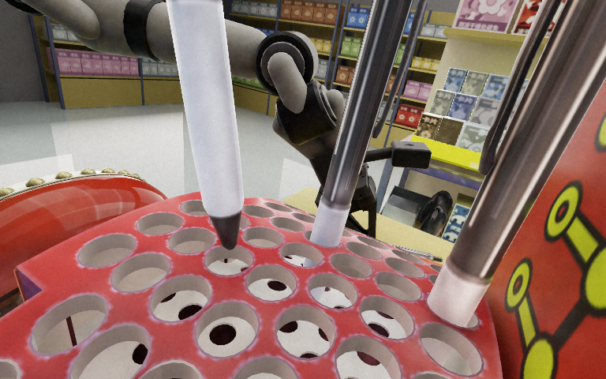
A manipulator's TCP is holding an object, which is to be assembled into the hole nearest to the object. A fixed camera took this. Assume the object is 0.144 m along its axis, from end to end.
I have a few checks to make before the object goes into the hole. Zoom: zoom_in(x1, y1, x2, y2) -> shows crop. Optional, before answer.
zoom_in(150, 130, 320, 300)
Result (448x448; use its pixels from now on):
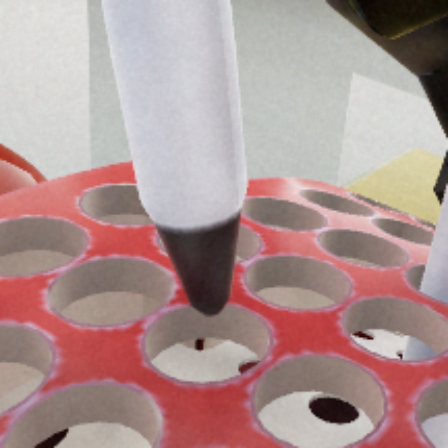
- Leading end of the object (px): [211, 309]
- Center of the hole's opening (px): [209, 342]
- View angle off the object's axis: 57°
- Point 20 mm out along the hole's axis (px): [220, 176]
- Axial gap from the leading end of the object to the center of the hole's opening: 4.4 mm
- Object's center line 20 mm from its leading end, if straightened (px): [223, 135]
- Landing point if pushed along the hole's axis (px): [209, 343]
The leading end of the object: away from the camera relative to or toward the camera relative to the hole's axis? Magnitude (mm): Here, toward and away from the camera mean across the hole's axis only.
Toward, 0.2 mm
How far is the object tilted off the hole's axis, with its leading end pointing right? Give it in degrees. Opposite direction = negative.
10
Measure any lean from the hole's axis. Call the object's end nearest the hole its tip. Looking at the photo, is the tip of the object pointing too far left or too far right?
It's pointing too far right.
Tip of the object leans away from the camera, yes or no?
No
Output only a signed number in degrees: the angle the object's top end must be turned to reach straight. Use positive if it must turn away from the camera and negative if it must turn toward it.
-4
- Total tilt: 11°
